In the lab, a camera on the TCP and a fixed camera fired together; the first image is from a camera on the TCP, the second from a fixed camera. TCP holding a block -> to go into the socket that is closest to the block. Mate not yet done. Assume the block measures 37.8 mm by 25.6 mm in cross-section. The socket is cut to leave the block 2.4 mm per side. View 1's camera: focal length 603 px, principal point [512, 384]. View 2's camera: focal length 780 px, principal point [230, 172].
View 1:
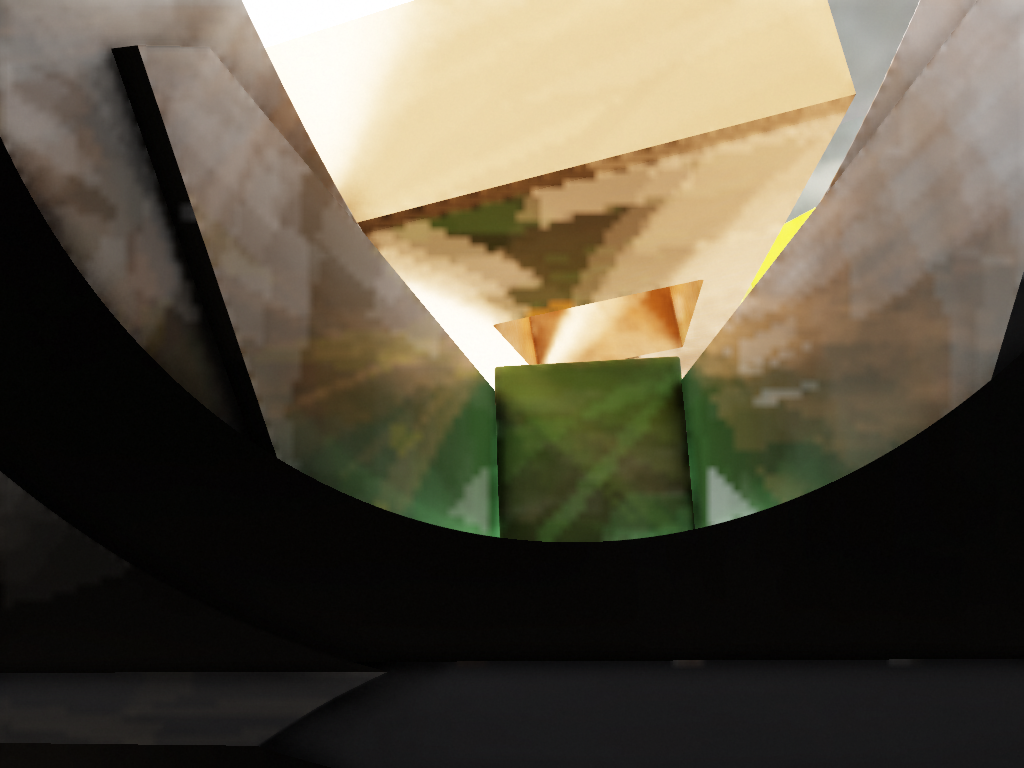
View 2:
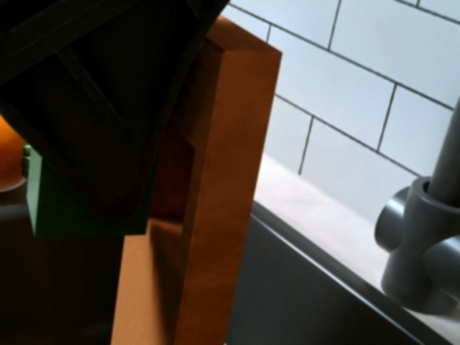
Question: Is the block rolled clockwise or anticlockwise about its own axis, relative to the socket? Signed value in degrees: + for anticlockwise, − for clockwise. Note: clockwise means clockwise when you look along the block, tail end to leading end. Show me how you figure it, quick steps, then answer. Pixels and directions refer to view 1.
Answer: Across its leading end, its midline runs from [509, 387] to [661, 379]
Matched to the socket, that would run from [510, 388] to [662, 377]
So it's rolled about 6° clockwise
Answer: -6
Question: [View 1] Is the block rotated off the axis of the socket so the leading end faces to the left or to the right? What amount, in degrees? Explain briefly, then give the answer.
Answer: Leading end at [584, 383]
20 mm back along its center line: [591, 504]
If it were straight, that would be at [606, 503]
The difference has a component of 15.3 px to the left
At about 6.2 px/mm, that's 15.3 / 6.2 = 2.5 mm
Its tail end leans asin(2.5 / 20) = 7° that way, so its leading end points to the right
Answer: 7 deg right
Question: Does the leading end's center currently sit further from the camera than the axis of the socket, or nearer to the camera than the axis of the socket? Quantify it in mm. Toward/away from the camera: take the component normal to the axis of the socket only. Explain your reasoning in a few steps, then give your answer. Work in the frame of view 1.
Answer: View 1: leading end at [584, 383], socket at [603, 337]
View 2: leading end at [145, 171], socket at [169, 186]
Let g be the gap along the axis, d the offset away from view 1's camera, and s the offset to the right in view 1
s ≈ -4.7 mm
In view 1 it looks 6.8 mm out along the axis: 0.97 g + 0.24 d + 0.01 s = 6.8
In view 2 it looks -5.7 mm across the axis (down is positive): 0.87 d + 0.49 s = -5.7
Solving: g = 8.0 mm, d = -3.9 mm
Answer: 3.9 mm nearer
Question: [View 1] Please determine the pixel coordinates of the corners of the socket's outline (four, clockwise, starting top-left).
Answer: [492, 324], [704, 278], [682, 347], [539, 375]
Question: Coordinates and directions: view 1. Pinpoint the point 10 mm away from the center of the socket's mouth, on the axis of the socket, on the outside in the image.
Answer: [614, 393]
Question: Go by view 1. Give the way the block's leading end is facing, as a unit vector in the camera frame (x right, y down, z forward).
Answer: [-0.04, -0.98, 0.17]
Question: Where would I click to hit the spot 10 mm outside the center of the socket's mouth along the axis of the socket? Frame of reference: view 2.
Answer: [143, 187]
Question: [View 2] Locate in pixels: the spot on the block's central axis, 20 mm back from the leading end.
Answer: [89, 171]
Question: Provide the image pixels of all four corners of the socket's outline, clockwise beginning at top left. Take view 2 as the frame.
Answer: [161, 115], [195, 148], [177, 259], [146, 218]
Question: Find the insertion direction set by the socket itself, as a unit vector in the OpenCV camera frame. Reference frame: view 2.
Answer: [0.88, -0.04, 0.47]
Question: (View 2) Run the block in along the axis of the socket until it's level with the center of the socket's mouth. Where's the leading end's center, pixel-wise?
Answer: [166, 170]
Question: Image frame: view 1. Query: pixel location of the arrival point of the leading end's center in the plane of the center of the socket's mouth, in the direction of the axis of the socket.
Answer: [575, 337]
